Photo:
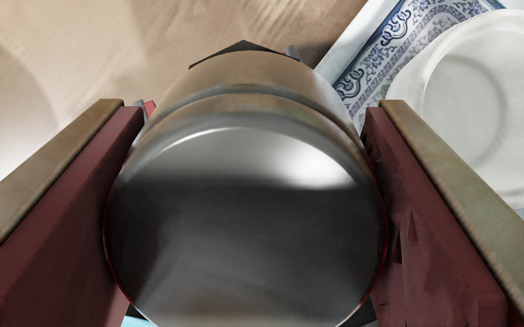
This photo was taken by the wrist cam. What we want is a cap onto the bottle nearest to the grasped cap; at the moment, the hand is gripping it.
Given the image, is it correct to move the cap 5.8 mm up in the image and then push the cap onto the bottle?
No. Tilt the cap's tail end 5° right and 21° up in the image, pivoting on its leading end. Then make that move, and push it straight on.

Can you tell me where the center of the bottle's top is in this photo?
(248, 117)

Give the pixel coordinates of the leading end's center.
(251, 153)

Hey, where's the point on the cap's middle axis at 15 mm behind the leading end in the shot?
(248, 199)

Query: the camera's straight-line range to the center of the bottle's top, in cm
8.7 cm

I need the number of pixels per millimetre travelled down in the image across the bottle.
6.0

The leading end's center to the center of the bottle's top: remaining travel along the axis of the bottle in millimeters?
Hard to tell from nearly end-on: roughly 0 to 11 mm. A look from the side would help.

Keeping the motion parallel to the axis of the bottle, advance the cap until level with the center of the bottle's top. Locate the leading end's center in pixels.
(248, 151)

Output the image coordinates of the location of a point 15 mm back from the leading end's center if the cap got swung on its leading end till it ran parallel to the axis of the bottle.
(260, 157)
